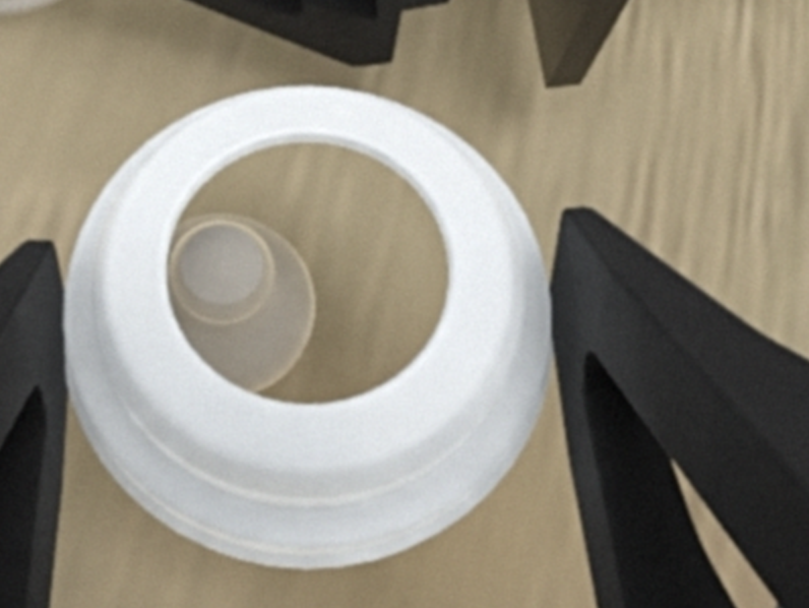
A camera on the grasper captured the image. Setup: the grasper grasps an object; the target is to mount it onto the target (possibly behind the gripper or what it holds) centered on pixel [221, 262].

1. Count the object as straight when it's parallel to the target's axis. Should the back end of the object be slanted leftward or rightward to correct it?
It should be slanted rightward.

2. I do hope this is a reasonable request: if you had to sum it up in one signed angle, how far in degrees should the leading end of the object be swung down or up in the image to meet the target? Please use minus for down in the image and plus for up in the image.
+4°

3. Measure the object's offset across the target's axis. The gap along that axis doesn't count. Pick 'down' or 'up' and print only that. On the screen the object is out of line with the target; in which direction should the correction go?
up

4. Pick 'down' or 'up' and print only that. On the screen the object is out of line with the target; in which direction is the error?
down

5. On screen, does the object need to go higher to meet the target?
Yes

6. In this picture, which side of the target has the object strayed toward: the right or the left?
It has strayed toward the right.

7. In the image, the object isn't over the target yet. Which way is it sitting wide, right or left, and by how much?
Right, 9.4 mm

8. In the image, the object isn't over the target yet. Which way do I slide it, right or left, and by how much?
Left, 9.4 mm
